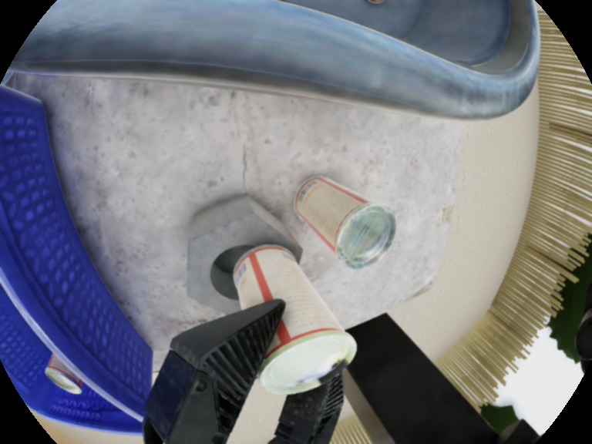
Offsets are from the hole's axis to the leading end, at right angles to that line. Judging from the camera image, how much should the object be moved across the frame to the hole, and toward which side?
17 mm toward the left

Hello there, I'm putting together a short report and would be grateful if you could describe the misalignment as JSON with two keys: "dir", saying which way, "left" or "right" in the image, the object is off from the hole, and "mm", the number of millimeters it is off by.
{"dir": "right", "mm": 17}
